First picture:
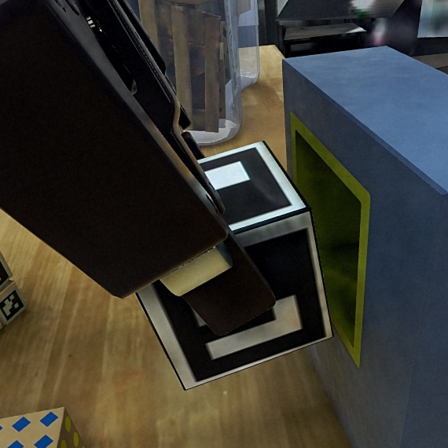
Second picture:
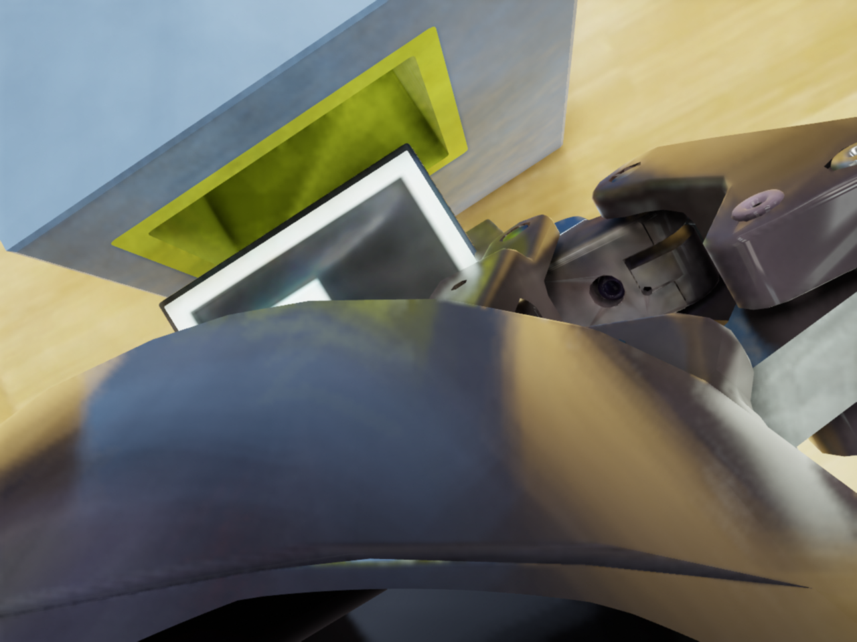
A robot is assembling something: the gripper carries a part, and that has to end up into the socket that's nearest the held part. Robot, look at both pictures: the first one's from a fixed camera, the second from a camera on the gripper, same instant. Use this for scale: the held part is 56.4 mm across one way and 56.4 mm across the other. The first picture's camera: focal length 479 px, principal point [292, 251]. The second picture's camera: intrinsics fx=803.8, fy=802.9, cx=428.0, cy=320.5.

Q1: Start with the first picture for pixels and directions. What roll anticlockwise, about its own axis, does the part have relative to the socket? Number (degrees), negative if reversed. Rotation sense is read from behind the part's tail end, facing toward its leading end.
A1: 1

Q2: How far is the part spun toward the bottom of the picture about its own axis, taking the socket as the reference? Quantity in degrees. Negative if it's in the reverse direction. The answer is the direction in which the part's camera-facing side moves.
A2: -1

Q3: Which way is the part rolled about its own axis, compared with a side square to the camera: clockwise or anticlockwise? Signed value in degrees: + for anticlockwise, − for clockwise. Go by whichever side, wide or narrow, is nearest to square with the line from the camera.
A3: -35

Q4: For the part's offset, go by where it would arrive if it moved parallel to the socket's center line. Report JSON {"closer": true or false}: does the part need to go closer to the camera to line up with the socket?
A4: {"closer": true}

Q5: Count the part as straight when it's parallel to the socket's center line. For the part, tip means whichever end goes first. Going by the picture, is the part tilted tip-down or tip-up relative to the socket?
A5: tip-up

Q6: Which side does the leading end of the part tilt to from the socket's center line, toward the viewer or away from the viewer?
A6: toward

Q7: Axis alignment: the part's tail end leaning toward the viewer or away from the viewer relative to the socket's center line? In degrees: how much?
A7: 5° away
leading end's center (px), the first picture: [298, 235]
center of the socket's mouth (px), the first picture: [323, 235]
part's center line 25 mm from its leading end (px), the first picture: [234, 256]
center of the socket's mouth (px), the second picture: [321, 188]
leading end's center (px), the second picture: [313, 236]
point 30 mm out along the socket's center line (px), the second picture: [393, 302]
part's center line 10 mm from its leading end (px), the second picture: [336, 274]
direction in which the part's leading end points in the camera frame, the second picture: [-0.53, -0.85, 0.02]
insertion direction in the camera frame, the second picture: [-0.53, -0.83, 0.16]
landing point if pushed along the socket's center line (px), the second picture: [297, 210]
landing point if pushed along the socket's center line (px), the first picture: [316, 231]
